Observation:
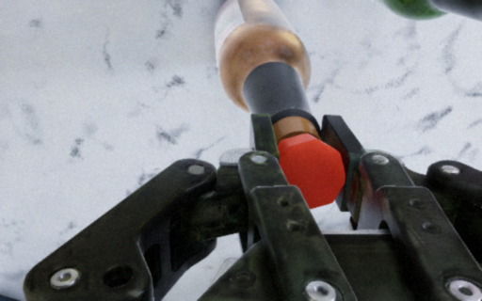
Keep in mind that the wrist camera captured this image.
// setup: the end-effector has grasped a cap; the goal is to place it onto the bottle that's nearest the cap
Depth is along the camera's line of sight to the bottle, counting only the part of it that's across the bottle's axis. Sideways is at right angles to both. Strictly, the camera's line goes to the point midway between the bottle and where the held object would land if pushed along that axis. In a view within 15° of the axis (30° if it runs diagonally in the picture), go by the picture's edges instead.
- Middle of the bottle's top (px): (297, 154)
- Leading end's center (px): (302, 167)
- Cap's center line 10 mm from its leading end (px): (308, 172)
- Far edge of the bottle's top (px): (305, 175)
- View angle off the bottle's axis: 33°
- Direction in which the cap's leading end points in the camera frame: [-0.06, -0.12, 0.99]
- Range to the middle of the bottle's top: 15.9 cm
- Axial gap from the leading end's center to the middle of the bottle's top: 8 mm
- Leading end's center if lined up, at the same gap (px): (302, 166)
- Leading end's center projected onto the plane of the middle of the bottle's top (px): (297, 155)
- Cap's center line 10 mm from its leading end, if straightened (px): (308, 183)
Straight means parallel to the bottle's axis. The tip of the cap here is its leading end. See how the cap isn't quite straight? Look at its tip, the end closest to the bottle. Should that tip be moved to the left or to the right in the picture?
Right
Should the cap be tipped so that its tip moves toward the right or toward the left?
Its tip should move toward the right.
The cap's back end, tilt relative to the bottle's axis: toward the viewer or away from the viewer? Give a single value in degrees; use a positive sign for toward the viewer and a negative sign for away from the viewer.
23
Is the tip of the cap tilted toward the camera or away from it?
away
